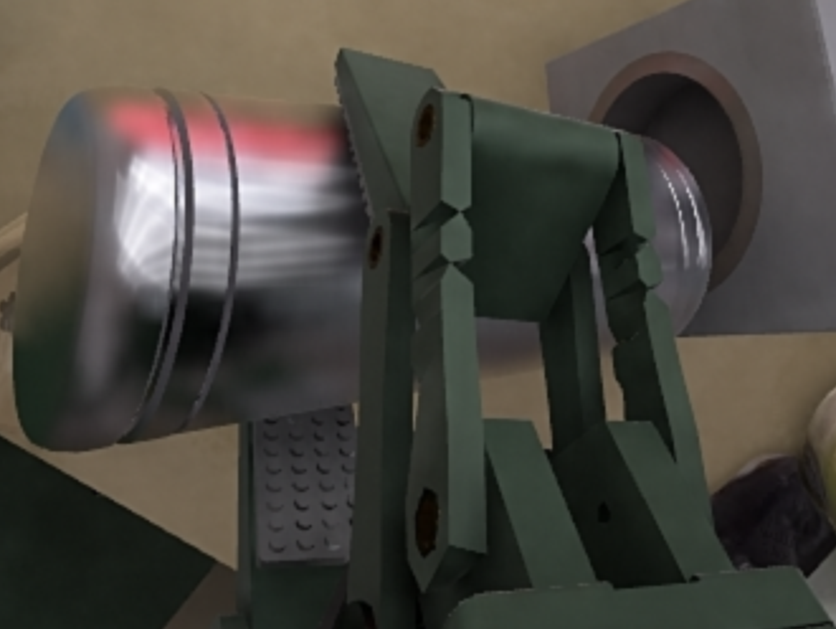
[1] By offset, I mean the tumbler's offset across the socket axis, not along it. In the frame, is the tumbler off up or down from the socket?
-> down

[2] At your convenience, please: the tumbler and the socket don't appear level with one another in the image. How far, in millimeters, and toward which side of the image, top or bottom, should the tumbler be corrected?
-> Toward the top, 20.1 mm

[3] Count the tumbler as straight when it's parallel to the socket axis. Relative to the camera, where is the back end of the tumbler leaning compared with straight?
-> Toward the camera

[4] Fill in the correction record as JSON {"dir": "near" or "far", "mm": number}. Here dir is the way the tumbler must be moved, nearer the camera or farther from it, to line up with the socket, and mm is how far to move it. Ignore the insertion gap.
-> {"dir": "far", "mm": 5.0}

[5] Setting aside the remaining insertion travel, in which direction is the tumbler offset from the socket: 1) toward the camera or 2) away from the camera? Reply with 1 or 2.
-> 1

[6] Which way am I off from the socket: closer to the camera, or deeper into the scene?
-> Closer to the camera.
